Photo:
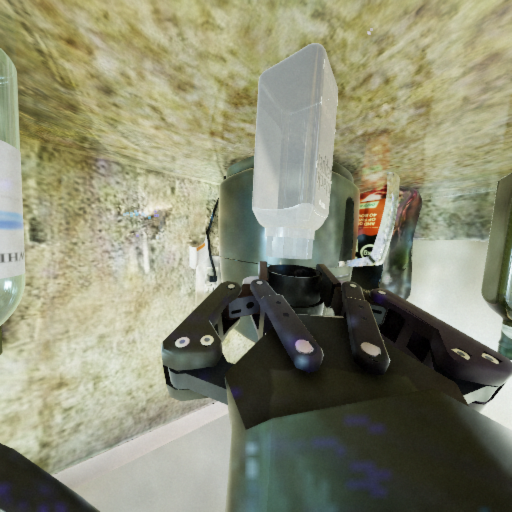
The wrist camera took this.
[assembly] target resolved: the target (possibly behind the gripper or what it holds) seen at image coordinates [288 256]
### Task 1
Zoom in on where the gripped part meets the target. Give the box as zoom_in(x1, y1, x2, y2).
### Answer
zoom_in(250, 250, 350, 350)
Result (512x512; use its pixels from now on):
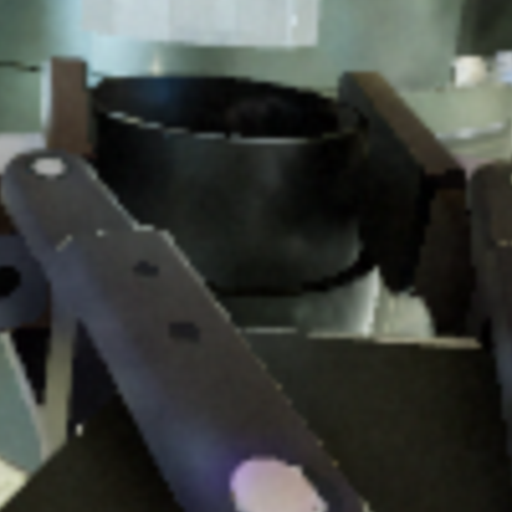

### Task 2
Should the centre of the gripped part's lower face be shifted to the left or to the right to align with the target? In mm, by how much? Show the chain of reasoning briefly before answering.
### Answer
Leading end at (221, 100), target at (194, 34)
Gap along the axis ≈ 10.1 mm
Pushed straight on, it lands at (226, 40)
Its miss has a component of 31.9 px to the right
Scale that way ≈ 5.93 px/mm
Offset = 31.9 / 5.93 = 5.4 mm
Answer: left, 5.4 mm

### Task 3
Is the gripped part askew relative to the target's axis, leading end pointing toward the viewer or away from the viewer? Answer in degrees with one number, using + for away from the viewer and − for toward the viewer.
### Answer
-5

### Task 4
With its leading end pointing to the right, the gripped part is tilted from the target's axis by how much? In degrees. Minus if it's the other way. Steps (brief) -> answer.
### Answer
Leading end at (221, 100)
30 mm back along its center line: (209, 271)
If it were straight, that would be at (209, 276)
The difference has a component of 0.2 px to the right
At about 5.99 px/mm, that's 0.2 / 5.99 = 0.0 mm
Its back end leans asin(0.0 / 30) = 0° that way
Answer: 0

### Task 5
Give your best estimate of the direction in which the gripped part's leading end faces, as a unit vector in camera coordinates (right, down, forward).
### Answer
[0.04, -0.99, -0.15]
